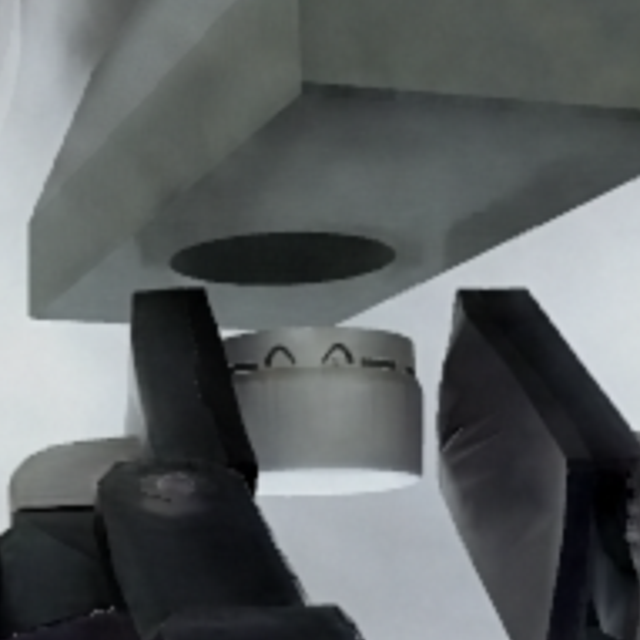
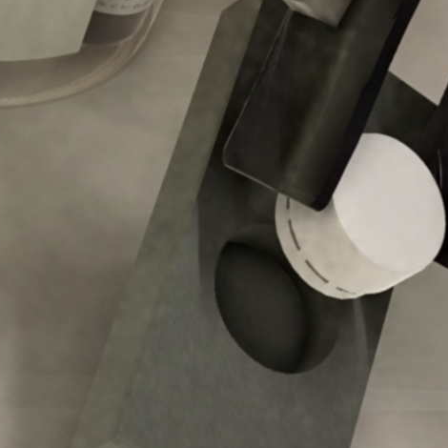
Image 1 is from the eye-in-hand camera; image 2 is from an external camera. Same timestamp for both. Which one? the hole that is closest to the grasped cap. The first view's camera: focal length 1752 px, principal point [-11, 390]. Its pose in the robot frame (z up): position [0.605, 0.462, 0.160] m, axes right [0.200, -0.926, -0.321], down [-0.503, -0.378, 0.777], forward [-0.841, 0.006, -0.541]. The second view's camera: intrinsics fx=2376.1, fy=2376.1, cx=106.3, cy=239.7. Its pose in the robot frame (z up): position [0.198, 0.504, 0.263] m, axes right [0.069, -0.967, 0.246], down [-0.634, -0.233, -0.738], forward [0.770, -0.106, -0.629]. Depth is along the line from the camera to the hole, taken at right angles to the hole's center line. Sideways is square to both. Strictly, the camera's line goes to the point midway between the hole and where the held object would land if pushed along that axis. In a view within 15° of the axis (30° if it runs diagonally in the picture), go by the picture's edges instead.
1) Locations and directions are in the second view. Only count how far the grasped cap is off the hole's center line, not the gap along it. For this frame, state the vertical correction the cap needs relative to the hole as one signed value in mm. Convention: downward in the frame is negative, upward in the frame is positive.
-5.2 mm
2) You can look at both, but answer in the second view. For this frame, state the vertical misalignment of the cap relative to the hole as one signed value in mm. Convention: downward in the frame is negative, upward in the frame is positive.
+5.2 mm
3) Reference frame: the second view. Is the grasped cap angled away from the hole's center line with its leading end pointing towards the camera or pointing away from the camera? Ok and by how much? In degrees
0°
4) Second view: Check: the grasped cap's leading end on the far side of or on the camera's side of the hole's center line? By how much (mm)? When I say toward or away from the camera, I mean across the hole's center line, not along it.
5.6 mm to the far side
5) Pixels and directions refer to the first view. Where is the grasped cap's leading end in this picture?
[306, 347]
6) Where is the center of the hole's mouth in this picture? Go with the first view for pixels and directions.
[281, 260]
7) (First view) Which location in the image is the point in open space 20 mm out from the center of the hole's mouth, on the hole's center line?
[286, 452]
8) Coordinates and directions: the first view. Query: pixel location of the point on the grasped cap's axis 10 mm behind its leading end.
[309, 448]
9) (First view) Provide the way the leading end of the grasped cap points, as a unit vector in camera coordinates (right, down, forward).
[0.00, -0.99, 0.16]
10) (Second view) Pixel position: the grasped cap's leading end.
[330, 232]
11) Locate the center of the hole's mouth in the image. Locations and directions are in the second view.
[278, 298]
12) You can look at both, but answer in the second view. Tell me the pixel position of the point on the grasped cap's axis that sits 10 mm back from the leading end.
[374, 209]
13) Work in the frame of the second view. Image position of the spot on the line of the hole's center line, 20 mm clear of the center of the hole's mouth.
[363, 255]
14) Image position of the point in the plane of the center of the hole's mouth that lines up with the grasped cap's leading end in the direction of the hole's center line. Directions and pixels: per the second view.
[287, 254]
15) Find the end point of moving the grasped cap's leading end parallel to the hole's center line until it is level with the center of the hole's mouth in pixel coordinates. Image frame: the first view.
[303, 242]
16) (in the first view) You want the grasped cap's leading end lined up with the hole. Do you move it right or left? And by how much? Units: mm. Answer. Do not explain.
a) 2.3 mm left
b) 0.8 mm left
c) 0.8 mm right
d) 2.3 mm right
a
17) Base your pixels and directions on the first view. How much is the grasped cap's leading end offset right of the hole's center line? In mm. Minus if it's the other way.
2.3
